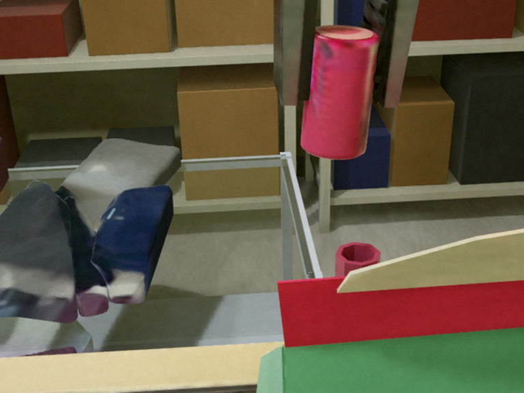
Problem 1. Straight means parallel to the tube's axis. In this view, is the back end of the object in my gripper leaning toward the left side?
No

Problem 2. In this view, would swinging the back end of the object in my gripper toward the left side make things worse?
No

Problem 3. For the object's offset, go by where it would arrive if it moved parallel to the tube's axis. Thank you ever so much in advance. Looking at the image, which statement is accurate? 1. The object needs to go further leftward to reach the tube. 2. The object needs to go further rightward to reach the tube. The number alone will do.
2

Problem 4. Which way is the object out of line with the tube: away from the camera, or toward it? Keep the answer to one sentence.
It is out of line toward the camera.
